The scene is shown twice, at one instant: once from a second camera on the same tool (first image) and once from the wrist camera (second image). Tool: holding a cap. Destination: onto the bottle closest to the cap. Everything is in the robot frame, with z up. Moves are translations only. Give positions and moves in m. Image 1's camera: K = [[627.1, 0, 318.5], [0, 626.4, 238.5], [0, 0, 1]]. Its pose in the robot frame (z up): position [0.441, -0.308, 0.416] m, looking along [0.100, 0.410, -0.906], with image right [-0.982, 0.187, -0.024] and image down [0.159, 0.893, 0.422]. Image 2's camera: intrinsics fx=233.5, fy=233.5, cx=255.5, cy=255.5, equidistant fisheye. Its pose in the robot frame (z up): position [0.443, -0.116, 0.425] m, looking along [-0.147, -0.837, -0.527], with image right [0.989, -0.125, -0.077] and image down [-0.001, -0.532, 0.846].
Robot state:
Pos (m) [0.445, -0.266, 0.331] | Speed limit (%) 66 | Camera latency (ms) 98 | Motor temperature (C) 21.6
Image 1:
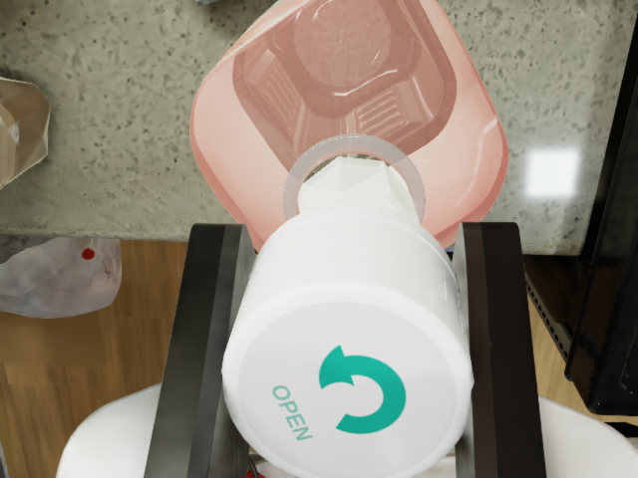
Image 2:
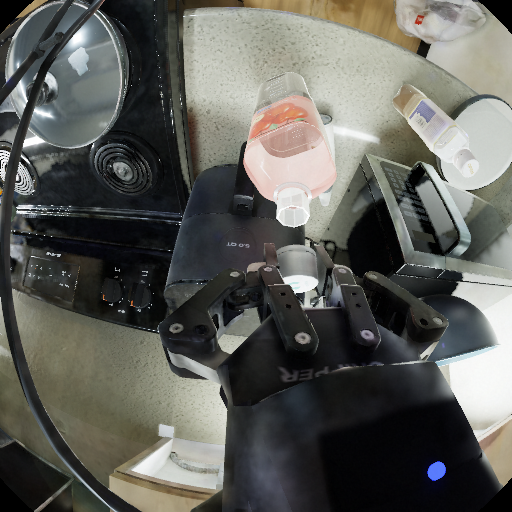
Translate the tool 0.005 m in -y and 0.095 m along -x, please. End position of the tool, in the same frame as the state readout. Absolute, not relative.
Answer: [0.350, -0.271, 0.331]
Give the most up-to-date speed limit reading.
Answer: 66%
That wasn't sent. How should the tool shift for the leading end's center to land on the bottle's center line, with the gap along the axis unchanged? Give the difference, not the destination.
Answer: [-0.001, 0.007, 0.000]
